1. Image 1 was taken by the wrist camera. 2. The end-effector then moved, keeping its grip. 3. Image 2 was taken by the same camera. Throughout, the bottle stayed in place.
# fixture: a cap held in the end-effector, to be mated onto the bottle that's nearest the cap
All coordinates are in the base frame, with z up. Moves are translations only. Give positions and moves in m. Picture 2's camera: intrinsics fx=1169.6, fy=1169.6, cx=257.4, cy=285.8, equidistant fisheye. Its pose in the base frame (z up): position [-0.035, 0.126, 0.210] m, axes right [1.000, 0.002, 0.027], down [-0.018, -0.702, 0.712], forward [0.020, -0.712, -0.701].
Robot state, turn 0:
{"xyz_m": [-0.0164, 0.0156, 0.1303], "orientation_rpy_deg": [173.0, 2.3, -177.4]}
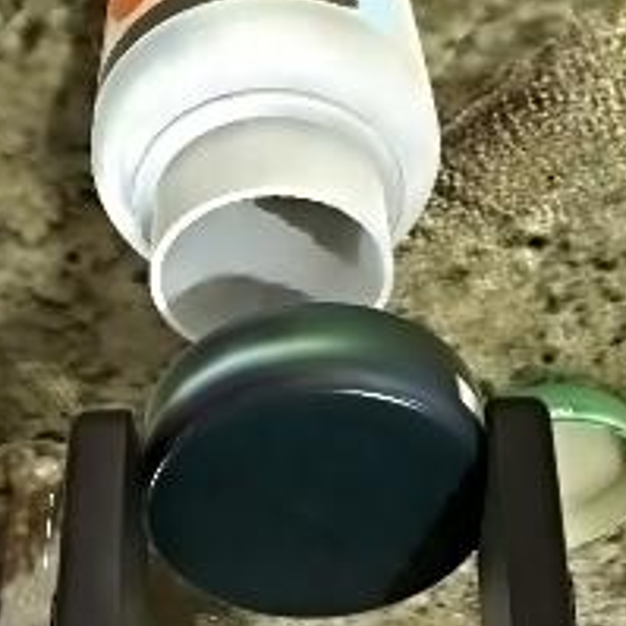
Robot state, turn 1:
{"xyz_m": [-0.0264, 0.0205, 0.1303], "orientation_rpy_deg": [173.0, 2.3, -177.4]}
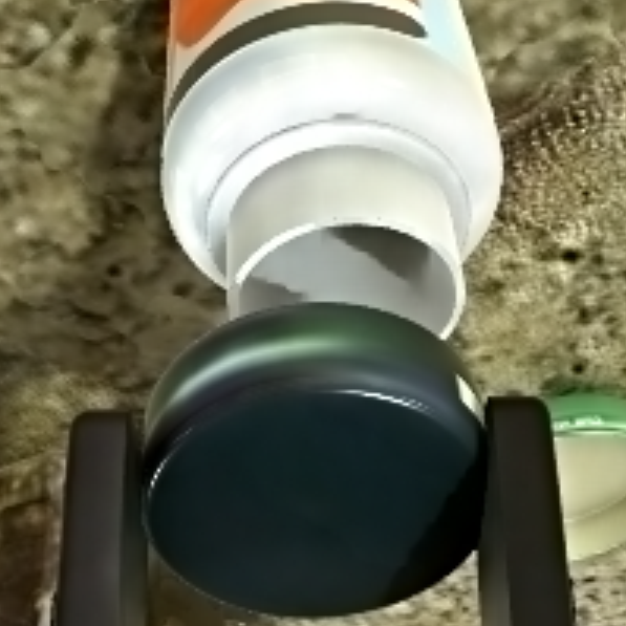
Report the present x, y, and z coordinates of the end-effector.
[-0.0264, 0.0205, 0.1303]

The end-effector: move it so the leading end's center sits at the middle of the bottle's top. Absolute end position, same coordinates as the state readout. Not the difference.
[-0.0206, 0.0186, 0.1079]

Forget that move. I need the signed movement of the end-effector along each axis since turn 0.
[-0.0100, 0.0049, 0.0000]
